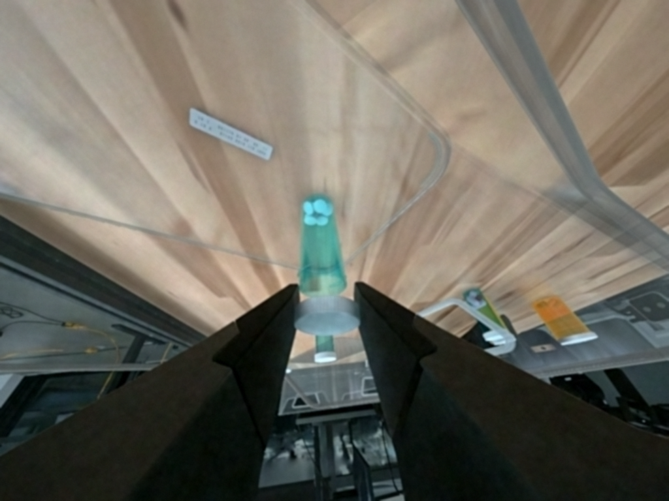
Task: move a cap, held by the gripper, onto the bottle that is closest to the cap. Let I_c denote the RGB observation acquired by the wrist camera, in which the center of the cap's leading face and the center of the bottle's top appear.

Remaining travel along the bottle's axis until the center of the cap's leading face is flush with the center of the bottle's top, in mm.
13 mm
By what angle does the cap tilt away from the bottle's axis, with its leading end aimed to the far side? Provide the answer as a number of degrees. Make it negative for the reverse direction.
2
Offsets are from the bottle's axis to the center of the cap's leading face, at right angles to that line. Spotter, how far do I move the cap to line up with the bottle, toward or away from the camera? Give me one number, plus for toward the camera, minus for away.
-5 mm
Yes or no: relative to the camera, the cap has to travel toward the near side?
No
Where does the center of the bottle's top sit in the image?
(323, 287)
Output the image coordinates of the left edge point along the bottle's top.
(299, 289)
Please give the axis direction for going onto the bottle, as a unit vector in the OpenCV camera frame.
[-0.10, -0.77, 0.62]
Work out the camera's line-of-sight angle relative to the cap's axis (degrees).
66 deg
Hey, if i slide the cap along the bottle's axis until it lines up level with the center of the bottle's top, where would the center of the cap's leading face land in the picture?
(325, 282)
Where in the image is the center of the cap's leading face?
(327, 309)
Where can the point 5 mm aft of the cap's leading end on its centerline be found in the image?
(327, 321)
